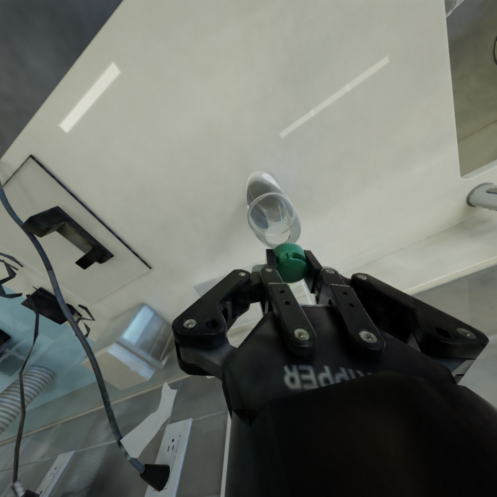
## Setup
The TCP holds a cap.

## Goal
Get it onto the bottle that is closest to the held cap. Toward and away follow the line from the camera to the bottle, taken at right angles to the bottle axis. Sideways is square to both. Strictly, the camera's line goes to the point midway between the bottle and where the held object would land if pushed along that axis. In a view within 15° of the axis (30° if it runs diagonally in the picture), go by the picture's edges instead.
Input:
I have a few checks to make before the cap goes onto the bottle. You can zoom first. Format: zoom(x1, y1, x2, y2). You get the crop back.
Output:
zoom(240, 180, 340, 280)
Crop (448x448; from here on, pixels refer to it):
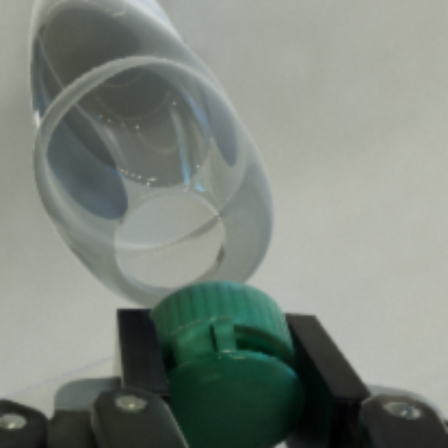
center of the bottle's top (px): [168, 239]
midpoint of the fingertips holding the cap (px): [207, 355]
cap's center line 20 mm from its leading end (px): [226, 410]
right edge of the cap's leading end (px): [286, 320]
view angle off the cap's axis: 42 degrees
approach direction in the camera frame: [0.02, -0.48, 0.88]
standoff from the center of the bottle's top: 19 mm
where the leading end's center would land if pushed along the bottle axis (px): [198, 294]
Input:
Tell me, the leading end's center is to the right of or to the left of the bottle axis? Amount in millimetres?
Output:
right, 3 mm
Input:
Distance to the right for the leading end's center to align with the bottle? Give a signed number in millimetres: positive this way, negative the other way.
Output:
-3
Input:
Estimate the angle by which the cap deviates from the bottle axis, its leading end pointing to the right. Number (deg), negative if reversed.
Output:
4
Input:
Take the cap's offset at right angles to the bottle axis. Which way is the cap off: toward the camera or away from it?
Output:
Away from the camera, 15 mm.
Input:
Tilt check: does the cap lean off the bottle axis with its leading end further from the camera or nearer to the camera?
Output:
nearer
